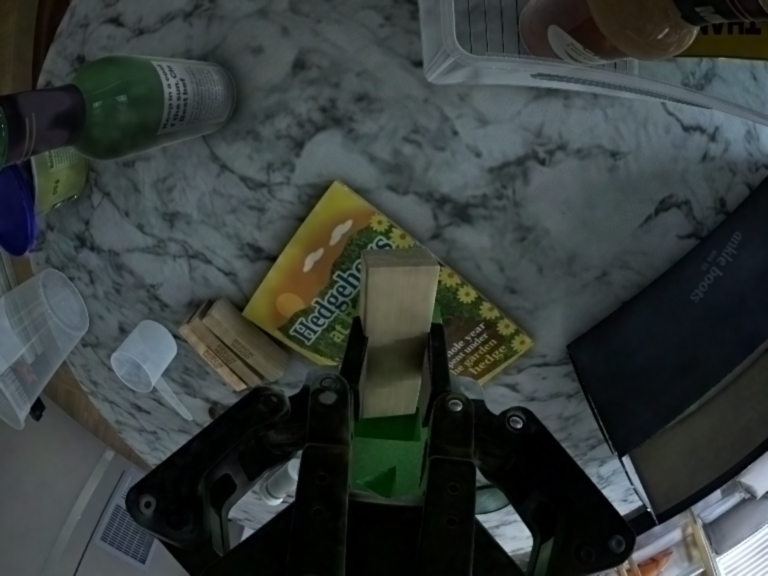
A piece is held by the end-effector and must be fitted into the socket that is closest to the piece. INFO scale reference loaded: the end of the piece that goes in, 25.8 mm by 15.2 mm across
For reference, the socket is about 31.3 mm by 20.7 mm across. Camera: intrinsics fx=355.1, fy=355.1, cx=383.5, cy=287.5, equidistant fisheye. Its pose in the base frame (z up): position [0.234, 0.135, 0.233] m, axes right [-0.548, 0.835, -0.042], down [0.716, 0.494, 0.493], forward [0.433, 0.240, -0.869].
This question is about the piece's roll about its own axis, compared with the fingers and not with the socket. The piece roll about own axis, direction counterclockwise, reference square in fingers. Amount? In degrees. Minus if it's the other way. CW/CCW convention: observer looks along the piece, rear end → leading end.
13
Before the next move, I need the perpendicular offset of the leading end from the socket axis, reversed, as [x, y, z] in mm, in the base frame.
[-0.2, 0.3, 9.6]
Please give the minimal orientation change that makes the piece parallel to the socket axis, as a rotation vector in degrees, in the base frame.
[0, 0, -1]
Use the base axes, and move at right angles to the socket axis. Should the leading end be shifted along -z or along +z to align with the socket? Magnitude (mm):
+z, 9.6 mm
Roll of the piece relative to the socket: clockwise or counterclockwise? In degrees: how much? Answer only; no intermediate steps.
Counterclockwise, 12°
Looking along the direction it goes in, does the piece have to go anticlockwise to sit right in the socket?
No
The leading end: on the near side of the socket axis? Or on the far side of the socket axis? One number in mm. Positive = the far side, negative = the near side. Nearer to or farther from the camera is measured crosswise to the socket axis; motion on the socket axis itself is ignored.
9.6
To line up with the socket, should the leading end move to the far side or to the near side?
Near side
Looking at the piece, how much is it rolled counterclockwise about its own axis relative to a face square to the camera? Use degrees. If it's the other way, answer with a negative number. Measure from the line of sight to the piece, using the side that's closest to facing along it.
12
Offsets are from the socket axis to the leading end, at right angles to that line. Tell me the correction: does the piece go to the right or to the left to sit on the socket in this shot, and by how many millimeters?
To the right, 0.7 millimeters
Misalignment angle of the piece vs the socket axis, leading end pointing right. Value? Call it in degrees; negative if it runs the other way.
1
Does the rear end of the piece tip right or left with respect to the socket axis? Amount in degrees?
Left, 1°
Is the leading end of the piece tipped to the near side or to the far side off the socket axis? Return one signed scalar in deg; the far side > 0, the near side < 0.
0
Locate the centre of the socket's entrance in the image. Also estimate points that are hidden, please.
[385, 421]
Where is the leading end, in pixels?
[385, 405]
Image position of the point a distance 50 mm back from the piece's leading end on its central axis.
[391, 318]
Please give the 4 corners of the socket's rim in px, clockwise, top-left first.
[353, 402], [419, 406], [420, 441], [348, 436]
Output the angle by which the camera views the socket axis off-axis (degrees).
39°
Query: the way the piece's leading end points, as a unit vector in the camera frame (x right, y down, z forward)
[-0.04, 0.87, 0.50]
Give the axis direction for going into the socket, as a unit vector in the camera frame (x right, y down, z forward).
[-0.06, 0.87, 0.49]
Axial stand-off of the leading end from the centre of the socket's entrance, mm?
0.5 mm
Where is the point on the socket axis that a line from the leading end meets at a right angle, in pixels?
[385, 421]
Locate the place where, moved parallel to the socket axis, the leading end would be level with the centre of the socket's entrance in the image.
[385, 406]
